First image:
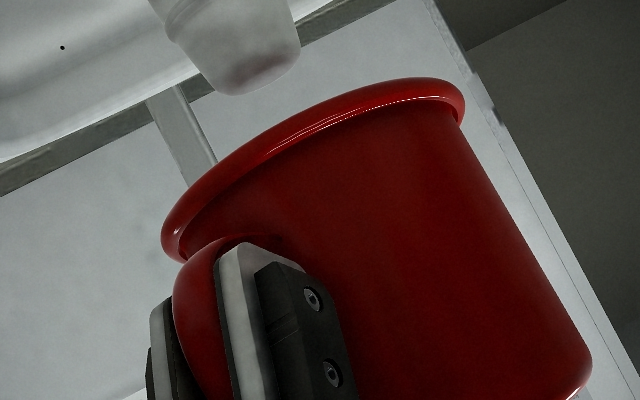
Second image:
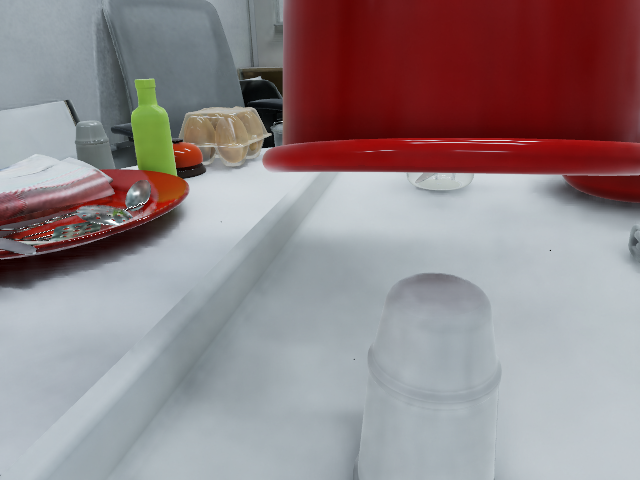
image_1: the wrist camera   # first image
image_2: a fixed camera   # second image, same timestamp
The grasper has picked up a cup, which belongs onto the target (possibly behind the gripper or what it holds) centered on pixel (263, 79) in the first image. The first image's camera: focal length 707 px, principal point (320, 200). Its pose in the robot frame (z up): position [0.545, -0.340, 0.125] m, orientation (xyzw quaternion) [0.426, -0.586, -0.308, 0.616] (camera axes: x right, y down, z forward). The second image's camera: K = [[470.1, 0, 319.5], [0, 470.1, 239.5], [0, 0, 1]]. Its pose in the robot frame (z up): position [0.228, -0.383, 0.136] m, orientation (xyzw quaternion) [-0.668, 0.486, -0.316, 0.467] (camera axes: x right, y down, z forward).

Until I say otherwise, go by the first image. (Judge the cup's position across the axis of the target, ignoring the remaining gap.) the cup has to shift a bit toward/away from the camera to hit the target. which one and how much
away, 3.5 mm
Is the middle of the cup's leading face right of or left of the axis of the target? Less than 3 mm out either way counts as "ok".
ok
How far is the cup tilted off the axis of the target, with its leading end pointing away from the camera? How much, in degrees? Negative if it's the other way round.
13
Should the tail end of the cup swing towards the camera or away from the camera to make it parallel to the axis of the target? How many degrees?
Away, 13°
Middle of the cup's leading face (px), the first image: (311, 172)
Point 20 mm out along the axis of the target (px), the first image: (295, 140)
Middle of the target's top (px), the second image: (438, 287)
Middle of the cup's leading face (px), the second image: (443, 173)
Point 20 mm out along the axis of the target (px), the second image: (442, 217)
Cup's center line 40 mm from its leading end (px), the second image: (451, 7)
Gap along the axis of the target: 30.7 mm
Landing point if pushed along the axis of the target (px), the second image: (436, 282)
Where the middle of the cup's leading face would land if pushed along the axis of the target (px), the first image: (262, 76)
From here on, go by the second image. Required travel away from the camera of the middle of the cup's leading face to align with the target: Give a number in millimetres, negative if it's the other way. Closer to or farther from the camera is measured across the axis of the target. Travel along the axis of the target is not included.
-3.4
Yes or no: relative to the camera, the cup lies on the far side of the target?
Yes
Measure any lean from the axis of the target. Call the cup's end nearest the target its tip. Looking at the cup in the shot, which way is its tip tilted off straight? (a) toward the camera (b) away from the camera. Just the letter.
a
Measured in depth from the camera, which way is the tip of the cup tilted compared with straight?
Toward the camera
